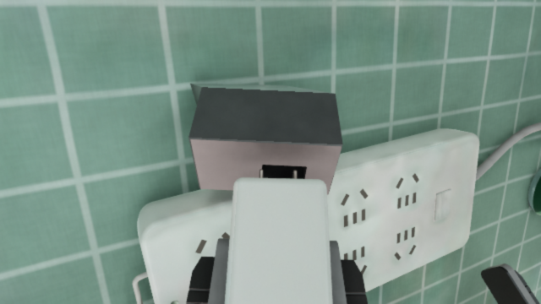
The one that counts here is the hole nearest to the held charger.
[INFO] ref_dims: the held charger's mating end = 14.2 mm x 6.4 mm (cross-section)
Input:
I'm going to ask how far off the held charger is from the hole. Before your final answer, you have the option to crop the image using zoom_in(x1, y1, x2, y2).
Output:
zoom_in(160, 34, 430, 304)
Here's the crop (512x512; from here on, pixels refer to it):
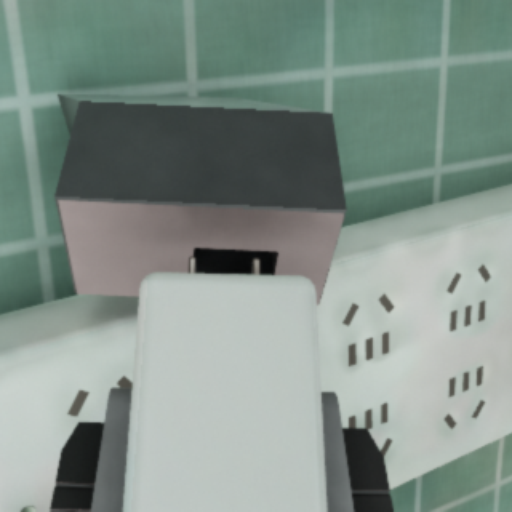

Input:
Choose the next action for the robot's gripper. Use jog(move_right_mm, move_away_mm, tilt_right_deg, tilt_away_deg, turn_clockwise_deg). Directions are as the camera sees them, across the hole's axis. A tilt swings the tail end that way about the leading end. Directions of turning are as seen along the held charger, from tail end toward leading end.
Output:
jog(2.2, 10.3, 0, -15, 1)

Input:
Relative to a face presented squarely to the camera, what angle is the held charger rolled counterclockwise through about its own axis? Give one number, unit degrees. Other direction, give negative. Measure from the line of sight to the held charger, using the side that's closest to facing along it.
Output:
-1.0

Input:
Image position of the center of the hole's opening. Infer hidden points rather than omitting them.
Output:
(234, 264)

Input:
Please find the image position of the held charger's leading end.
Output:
(224, 262)

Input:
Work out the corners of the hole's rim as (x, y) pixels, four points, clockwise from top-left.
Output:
(193, 247), (278, 251), (273, 280), (192, 277)

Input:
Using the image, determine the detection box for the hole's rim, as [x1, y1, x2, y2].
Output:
[192, 247, 278, 280]

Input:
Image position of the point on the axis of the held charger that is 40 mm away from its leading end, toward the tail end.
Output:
(221, 474)

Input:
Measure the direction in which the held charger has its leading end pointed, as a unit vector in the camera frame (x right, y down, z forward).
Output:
[0.02, -0.90, 0.44]

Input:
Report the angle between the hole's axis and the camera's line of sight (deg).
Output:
52.4 degrees

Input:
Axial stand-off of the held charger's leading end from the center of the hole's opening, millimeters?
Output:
8 mm

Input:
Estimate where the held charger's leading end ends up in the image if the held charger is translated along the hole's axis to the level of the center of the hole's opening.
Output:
(224, 234)
